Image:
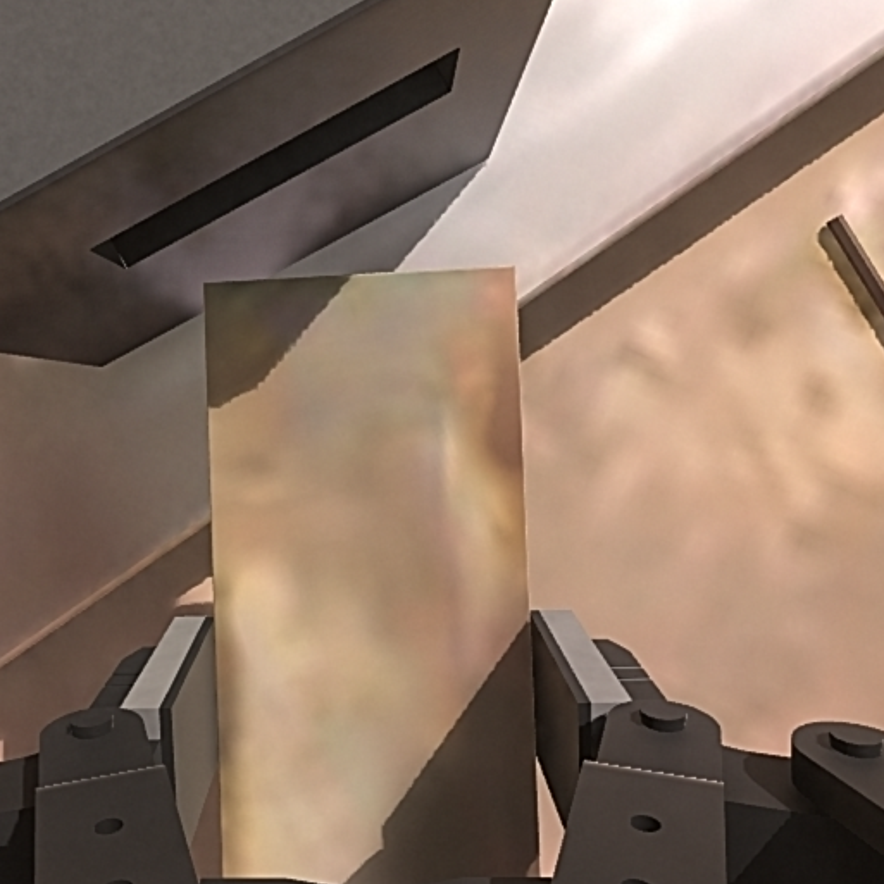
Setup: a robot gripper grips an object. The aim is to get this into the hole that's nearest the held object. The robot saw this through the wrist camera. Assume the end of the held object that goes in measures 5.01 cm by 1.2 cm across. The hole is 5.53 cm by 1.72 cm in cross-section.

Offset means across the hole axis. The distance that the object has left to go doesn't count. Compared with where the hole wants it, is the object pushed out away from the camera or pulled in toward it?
Pushed out
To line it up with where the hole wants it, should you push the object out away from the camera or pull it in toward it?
Pull in
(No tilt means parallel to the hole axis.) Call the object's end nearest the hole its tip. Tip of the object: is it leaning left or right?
Right.
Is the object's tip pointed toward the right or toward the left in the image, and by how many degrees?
Toward the right, 25.1°
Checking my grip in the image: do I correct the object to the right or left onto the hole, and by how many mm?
Left, 2 mm
